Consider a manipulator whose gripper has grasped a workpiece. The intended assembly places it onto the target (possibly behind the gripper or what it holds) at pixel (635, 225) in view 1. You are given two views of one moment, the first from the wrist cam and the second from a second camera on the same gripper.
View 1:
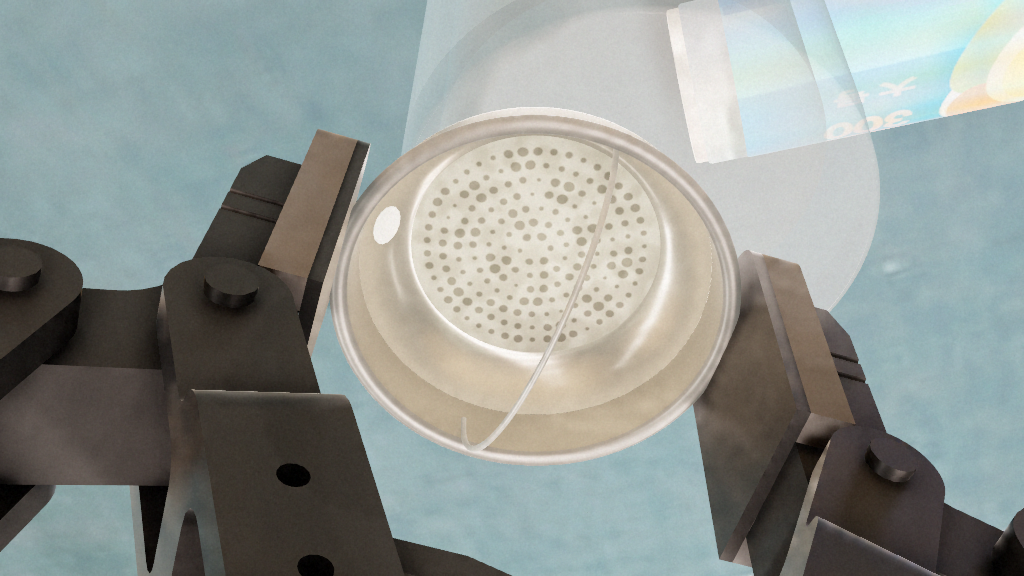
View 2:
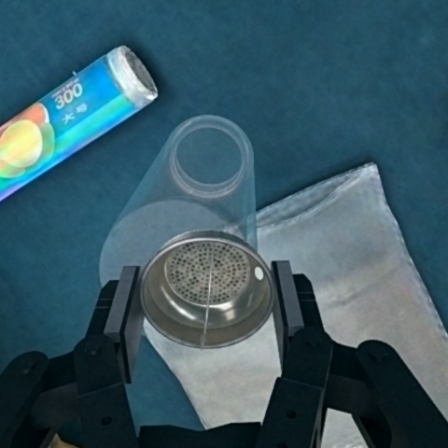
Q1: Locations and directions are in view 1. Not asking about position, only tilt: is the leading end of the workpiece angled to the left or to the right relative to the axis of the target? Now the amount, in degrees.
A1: Left, 1 degree

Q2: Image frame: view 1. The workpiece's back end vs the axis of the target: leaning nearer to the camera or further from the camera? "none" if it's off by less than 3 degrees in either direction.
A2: Nearer
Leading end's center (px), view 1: (535, 248)
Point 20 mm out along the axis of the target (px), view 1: (644, 321)
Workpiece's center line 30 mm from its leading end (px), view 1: (532, 377)
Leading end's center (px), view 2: (208, 270)
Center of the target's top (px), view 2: (177, 274)
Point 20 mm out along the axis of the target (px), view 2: (170, 302)
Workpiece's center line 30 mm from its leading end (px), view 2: (205, 324)
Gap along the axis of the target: 4.7 mm
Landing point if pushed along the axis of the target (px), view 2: (209, 265)
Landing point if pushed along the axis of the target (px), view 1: (535, 227)

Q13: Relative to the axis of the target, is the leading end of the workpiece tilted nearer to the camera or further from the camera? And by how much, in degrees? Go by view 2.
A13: Nearer, 7 degrees

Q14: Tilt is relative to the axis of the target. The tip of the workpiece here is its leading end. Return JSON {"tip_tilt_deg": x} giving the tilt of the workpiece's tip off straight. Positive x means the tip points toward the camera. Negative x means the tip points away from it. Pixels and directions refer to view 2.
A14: {"tip_tilt_deg": 7}
